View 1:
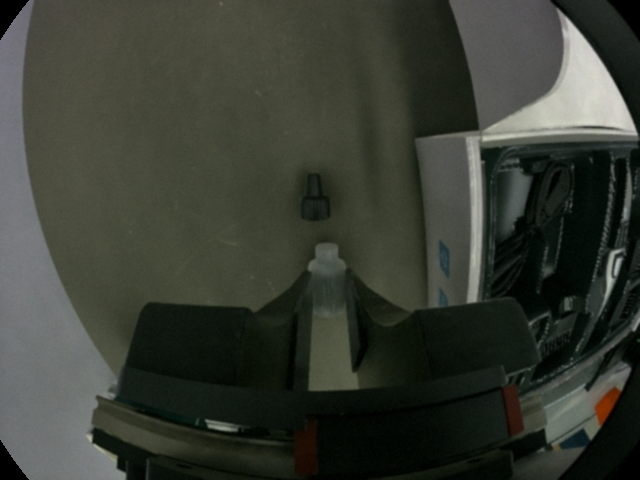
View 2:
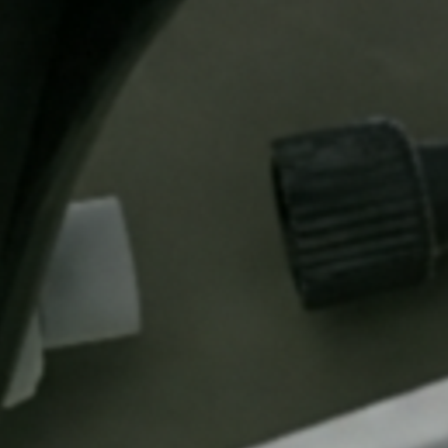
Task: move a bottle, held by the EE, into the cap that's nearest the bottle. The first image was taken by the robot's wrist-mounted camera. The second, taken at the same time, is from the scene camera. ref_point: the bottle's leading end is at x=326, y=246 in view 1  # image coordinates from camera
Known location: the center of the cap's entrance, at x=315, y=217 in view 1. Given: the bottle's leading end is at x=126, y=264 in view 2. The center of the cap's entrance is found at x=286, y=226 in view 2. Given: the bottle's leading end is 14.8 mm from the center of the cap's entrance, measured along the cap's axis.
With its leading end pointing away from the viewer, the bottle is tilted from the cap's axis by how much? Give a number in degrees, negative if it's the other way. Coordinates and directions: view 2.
1
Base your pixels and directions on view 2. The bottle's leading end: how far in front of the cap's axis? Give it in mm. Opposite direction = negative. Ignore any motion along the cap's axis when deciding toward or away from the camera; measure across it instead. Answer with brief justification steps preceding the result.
View 2: leading end at x=126, y=264, cap at x=286, y=226
View 1: leading end at x=326, y=246, cap at x=315, y=217
Let g be the gap along the axis, d the offset away from view 2's camera, and s the offset downward in view 2
s ≈ 0.5 mm
In view 2 it looks 14.1 mm out along the axis: 1.0 g + 0.08 d = 14.1
In view 1 it looks 5.0 mm across the axis (right is positive): -0.59 d + 0.81 s = 5.0
Solving: g = 14.7 mm, d = -7.8 mm
Answer: 7.8
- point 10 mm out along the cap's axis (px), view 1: x=316, y=234
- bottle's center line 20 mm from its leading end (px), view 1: x=327, y=279
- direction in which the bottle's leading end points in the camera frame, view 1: [-0.03, -0.94, -0.33]
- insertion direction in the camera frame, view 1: [-0.04, -0.93, -0.37]
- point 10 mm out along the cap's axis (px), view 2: x=173, y=249
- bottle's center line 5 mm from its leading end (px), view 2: x=69, y=274
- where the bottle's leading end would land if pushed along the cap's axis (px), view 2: x=294, y=230
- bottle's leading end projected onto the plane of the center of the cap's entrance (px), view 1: x=325, y=220
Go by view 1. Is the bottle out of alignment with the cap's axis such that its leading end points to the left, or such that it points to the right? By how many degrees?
right, 1°
